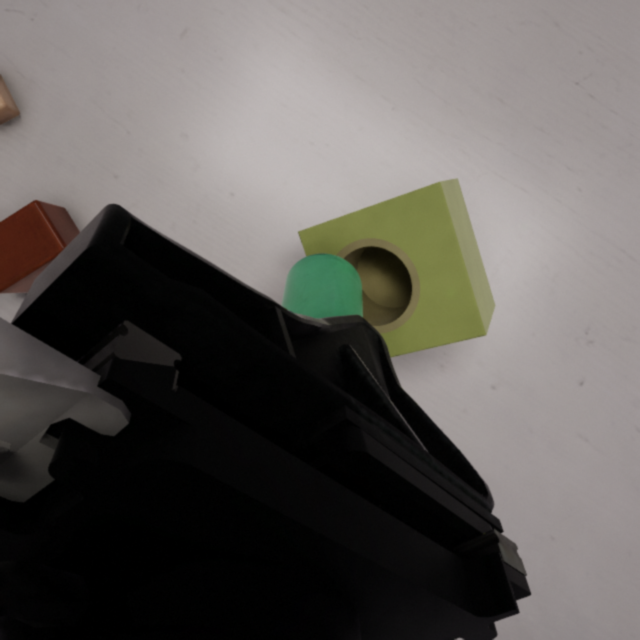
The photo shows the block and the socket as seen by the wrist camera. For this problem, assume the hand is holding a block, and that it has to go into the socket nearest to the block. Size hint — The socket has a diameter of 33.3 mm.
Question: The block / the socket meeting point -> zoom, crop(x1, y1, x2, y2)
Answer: crop(180, 140, 450, 410)
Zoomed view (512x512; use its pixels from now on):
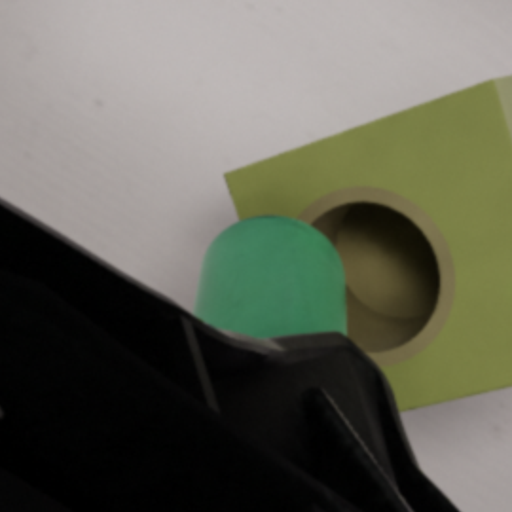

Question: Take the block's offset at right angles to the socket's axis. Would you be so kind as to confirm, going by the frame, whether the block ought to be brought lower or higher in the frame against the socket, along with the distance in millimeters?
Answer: Lower, 2 mm

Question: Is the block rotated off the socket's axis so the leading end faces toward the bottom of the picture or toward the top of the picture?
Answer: Up

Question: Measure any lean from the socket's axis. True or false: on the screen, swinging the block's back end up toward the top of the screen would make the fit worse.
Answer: False
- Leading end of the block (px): (272, 276)
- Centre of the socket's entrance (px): (364, 278)
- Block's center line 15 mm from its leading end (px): (269, 315)
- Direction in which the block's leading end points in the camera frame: [0.04, -0.57, 0.82]
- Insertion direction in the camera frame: [0.35, -0.25, 0.90]
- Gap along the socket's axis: 14 mm
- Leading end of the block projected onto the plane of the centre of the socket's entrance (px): (294, 264)
